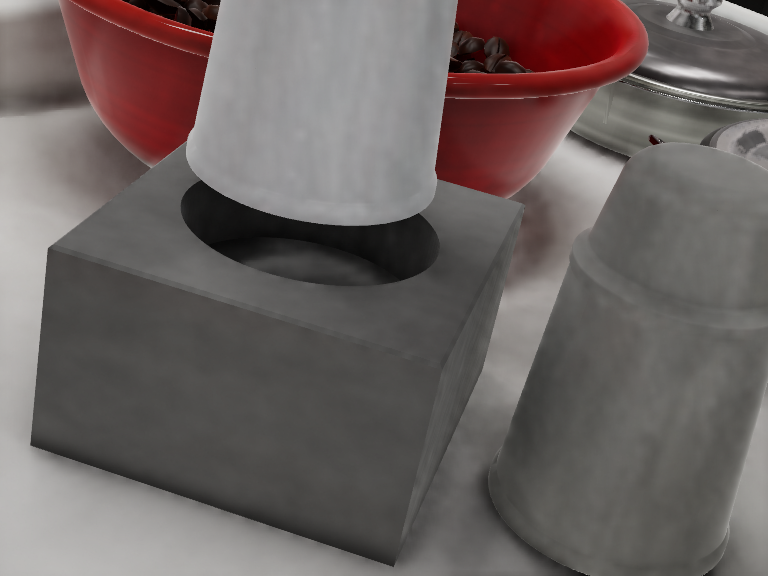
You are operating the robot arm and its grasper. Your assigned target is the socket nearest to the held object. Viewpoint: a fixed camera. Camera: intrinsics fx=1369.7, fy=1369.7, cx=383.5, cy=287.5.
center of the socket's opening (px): [311, 222]
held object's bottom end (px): [311, 170]
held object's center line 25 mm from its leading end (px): [333, 40]
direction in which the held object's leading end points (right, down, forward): [-0.18, 0.87, 0.45]
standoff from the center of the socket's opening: 9.2 mm
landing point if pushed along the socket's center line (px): [303, 215]
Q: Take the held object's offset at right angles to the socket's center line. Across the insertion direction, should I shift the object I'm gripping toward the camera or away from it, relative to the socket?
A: I should shift it toward the camera.
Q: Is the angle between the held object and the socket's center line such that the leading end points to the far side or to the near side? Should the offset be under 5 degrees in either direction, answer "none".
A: none
